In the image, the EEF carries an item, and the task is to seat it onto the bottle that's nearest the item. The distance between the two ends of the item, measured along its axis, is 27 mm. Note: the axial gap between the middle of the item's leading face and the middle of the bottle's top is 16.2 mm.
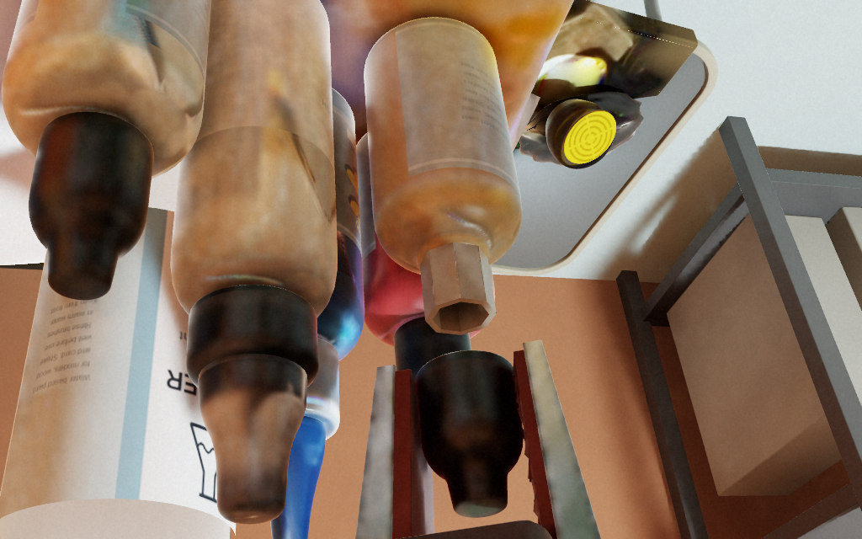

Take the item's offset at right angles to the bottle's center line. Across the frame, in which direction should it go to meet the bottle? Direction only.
right
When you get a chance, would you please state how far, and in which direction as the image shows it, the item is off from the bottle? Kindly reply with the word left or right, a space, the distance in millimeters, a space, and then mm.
left 0.7 mm
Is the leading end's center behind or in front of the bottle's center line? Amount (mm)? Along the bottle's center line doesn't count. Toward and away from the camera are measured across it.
in front, 4.9 mm
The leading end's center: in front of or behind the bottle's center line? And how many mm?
in front, 4.9 mm
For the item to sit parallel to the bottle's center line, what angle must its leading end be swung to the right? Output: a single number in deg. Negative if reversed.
0
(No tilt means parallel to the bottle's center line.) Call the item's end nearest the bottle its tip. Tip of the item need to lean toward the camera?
Yes
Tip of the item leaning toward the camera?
No
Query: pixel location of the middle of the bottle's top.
[460, 317]
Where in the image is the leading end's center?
[464, 375]
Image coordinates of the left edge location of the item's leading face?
[415, 381]
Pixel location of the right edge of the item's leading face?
[514, 369]
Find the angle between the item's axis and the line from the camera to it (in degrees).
60 degrees
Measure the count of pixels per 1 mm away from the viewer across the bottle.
2.5
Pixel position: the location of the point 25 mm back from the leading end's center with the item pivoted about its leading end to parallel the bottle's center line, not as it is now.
[480, 499]
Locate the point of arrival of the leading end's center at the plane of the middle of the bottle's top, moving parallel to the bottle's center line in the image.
[455, 305]
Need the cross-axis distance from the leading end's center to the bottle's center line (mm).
4.9 mm
